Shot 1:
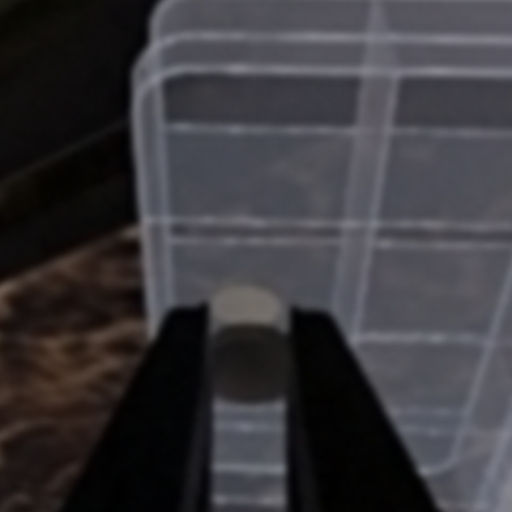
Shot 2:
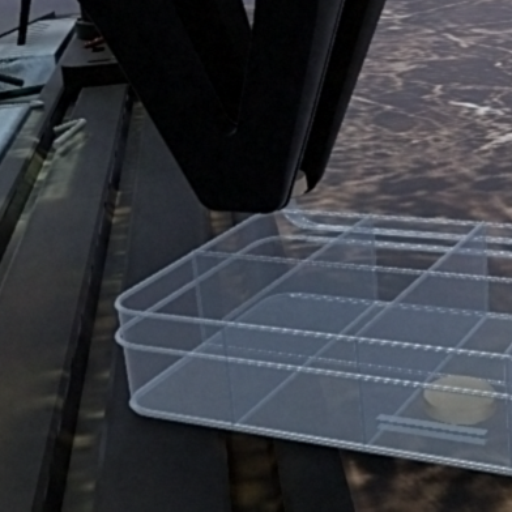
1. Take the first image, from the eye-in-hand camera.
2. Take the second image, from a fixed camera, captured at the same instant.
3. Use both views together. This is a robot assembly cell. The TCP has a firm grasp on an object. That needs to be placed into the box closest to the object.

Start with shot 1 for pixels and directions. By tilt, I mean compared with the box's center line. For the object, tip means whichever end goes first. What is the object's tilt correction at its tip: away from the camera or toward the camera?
The tip needs 4° toward the camera.

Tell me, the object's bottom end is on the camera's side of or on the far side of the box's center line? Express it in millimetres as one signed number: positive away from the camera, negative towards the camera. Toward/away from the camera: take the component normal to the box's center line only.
-8
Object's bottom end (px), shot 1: x=249, y=348
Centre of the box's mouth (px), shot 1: x=255, y=283
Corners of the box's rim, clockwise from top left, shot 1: x=146, y=221, x=369, y=225, x=352, y=337, x=154, y=333
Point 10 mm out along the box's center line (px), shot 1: x=255, y=341
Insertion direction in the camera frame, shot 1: [0.02, -0.61, 0.79]
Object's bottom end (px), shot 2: x=274, y=199
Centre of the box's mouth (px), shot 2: x=328, y=296
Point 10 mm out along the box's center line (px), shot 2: x=323, y=241
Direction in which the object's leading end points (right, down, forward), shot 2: [0.15, 0.97, 0.20]
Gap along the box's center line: 17 mm
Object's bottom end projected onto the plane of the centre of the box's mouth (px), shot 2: x=283, y=293
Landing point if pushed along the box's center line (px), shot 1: x=249, y=242
